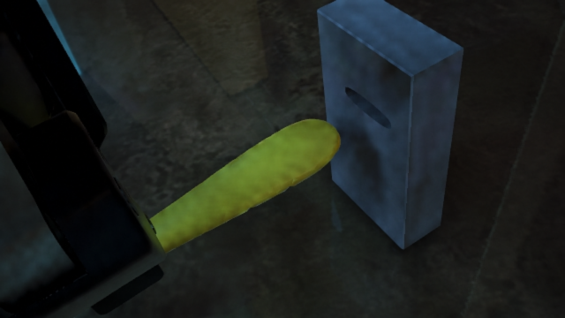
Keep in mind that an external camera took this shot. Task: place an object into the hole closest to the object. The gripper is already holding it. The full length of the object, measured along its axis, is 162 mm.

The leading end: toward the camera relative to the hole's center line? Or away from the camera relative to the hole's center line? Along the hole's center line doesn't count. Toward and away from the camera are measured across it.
Away

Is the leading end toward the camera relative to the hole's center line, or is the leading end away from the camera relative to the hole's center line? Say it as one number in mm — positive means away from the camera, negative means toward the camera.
9.2

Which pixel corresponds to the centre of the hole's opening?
(367, 107)

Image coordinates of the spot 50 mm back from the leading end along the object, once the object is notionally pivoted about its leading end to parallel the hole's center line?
(200, 201)

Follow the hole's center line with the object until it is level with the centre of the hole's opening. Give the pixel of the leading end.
(356, 115)

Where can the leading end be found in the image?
(334, 127)

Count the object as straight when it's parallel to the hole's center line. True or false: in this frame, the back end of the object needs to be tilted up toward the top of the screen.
True

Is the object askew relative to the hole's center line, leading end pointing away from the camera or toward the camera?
Toward

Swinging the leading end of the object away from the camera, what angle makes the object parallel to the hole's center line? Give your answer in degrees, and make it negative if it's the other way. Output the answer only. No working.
6.3

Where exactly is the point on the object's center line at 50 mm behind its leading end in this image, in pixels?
(204, 211)

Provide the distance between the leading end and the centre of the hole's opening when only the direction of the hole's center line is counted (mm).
9.3 mm

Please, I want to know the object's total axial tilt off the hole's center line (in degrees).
7.4 deg
